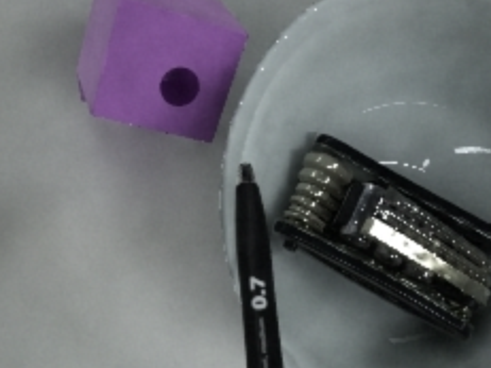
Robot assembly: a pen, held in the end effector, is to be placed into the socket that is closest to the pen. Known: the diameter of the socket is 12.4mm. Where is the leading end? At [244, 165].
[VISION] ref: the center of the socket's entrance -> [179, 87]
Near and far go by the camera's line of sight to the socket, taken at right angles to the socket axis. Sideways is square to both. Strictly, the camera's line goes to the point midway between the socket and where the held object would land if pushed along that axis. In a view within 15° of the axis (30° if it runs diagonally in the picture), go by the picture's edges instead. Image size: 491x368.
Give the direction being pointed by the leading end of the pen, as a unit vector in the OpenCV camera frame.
[-0.10, -0.93, 0.34]
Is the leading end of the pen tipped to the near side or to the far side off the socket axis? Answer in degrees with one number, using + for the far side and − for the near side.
-25
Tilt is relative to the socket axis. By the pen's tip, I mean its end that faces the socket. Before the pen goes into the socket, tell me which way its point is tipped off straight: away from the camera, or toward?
Toward
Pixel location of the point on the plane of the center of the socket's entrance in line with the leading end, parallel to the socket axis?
[195, 83]
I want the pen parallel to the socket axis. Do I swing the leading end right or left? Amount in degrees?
21° left
